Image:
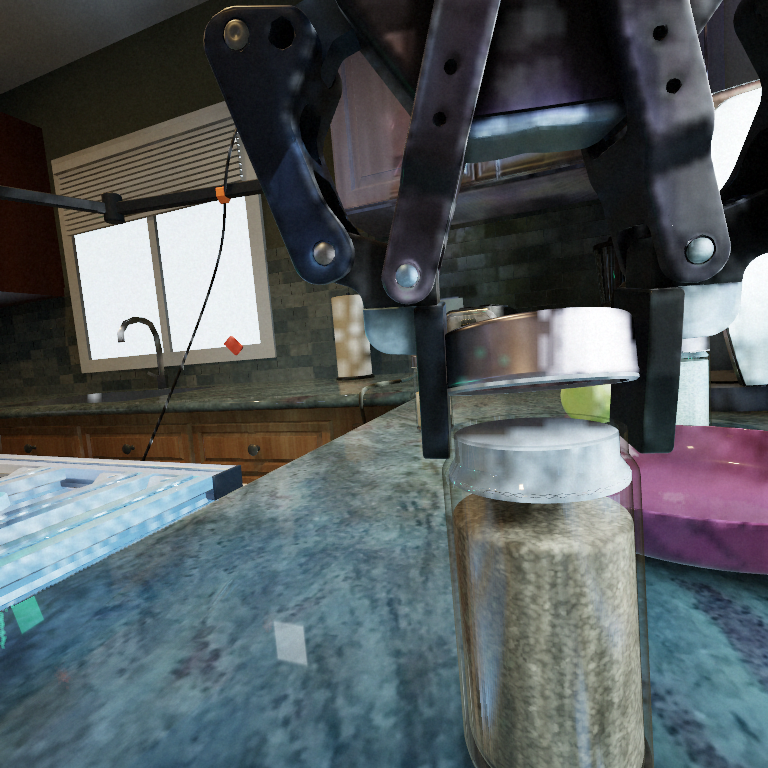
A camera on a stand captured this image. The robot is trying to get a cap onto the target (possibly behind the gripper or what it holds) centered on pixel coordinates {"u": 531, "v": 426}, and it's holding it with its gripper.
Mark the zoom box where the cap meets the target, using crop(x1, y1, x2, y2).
crop(350, 240, 650, 540)
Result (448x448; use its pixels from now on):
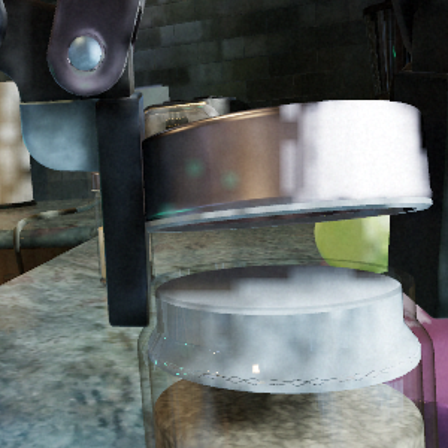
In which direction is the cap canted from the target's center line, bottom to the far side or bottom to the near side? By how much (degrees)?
near side, 9°
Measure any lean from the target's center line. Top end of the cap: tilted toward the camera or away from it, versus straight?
Away
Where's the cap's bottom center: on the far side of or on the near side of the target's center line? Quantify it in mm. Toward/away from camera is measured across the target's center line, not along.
far side, 5.2 mm
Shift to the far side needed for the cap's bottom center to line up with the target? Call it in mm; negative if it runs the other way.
-5.2
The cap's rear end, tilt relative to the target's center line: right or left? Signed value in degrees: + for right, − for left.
-2
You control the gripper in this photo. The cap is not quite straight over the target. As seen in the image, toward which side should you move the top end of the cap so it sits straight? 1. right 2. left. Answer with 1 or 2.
1
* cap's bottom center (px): [277, 221]
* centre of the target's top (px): [271, 278]
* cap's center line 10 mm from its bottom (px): [271, 161]
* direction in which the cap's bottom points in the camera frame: [0.07, 0.99, -0.08]
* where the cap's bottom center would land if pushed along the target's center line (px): [280, 272]
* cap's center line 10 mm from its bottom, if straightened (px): [274, 160]
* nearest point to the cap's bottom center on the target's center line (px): [268, 225]
